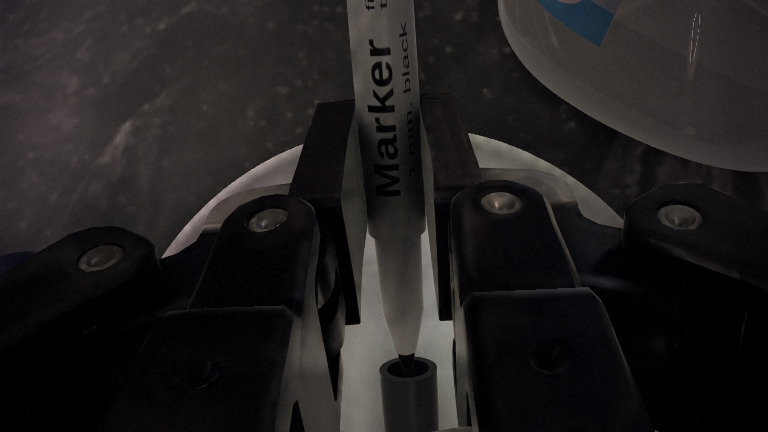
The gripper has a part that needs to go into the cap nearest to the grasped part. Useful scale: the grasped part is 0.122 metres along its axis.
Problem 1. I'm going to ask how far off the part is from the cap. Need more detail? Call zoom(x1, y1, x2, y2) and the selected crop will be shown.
zoom(260, 202, 490, 432)
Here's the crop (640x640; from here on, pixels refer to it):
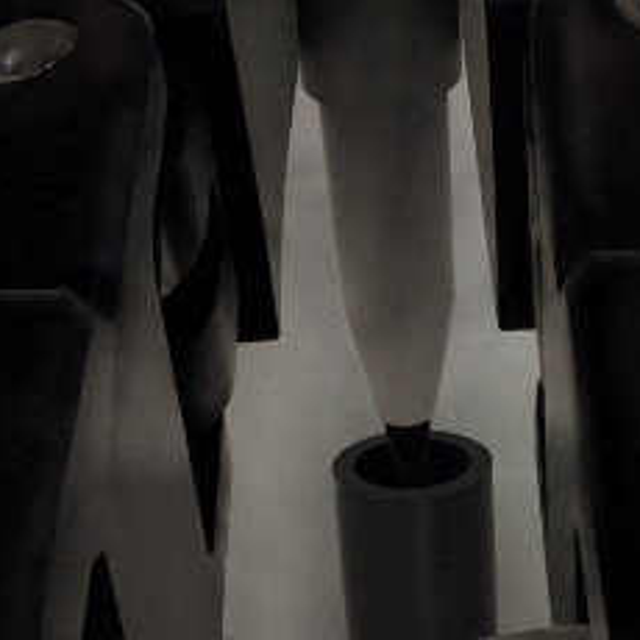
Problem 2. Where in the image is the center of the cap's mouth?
[411, 463]
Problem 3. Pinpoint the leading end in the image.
[411, 481]
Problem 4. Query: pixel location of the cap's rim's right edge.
[470, 459]
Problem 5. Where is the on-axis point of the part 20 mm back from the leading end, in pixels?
[395, 259]
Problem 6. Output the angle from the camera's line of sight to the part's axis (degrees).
49
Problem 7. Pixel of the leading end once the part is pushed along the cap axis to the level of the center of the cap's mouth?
[414, 518]
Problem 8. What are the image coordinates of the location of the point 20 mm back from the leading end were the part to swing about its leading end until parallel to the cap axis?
[395, 226]
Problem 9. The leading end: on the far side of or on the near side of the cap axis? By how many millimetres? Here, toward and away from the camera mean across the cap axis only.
9.7 mm to the near side
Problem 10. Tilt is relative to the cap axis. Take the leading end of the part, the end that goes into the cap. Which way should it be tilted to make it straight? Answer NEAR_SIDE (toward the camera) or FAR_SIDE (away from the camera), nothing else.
NEAR_SIDE
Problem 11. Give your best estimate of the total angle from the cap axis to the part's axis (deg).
15
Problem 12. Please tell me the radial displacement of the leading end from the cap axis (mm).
9.7
